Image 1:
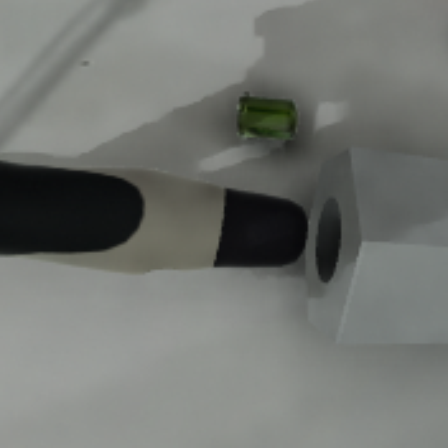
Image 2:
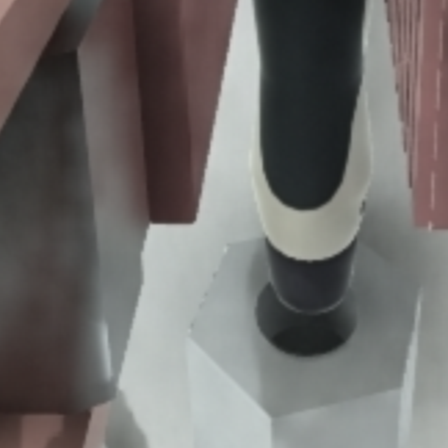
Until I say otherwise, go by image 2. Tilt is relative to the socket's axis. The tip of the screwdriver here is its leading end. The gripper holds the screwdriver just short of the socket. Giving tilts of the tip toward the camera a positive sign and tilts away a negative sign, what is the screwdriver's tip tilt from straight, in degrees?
-3°
